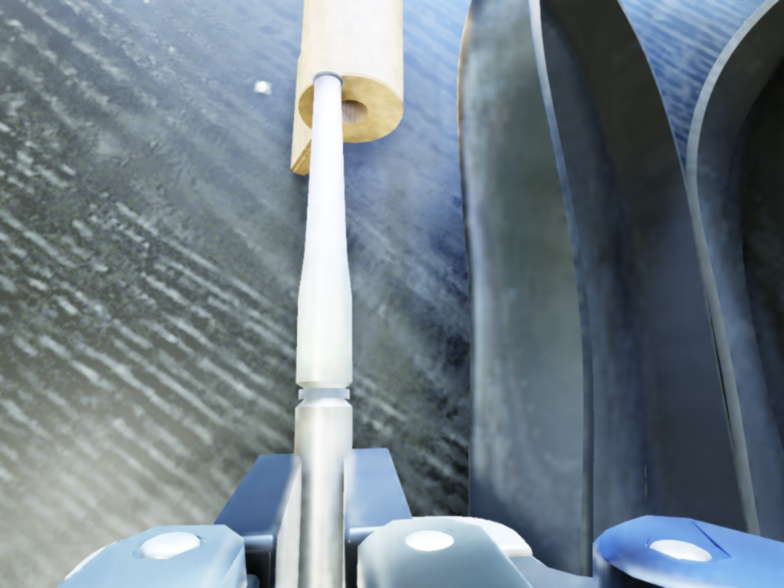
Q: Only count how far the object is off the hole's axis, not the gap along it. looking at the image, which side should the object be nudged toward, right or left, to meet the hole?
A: right
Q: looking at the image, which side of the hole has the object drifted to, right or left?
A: left
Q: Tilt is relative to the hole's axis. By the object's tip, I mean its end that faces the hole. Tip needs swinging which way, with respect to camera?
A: Away from the camera.
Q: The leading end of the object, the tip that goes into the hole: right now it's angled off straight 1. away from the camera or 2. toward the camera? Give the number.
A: 2
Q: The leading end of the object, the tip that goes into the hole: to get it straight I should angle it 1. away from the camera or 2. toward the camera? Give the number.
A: 1
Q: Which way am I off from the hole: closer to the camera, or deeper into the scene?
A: Closer to the camera.
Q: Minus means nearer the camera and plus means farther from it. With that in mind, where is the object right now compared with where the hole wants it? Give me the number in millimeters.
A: -11.1 mm
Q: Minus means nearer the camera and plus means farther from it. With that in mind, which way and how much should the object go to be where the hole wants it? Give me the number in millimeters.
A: +11.1 mm
